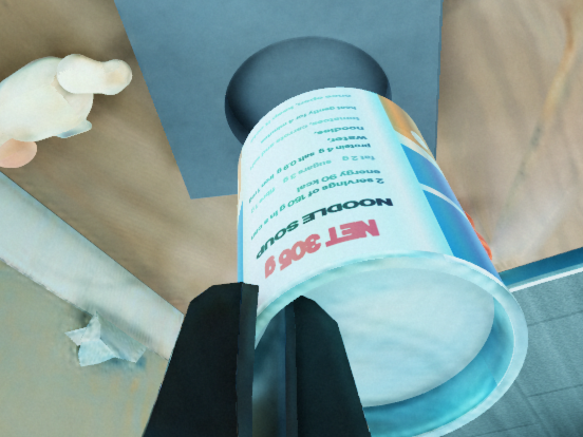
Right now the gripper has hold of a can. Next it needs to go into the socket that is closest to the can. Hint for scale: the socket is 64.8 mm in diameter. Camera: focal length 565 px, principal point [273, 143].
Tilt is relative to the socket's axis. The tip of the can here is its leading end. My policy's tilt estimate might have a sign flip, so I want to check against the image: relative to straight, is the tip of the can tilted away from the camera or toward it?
The tip is tilted away from the camera.
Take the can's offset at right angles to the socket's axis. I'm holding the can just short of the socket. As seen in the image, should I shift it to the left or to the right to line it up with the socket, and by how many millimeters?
To the left, 6.5 mm
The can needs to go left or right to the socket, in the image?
Left
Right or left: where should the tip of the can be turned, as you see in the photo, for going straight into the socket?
right
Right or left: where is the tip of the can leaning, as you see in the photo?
left
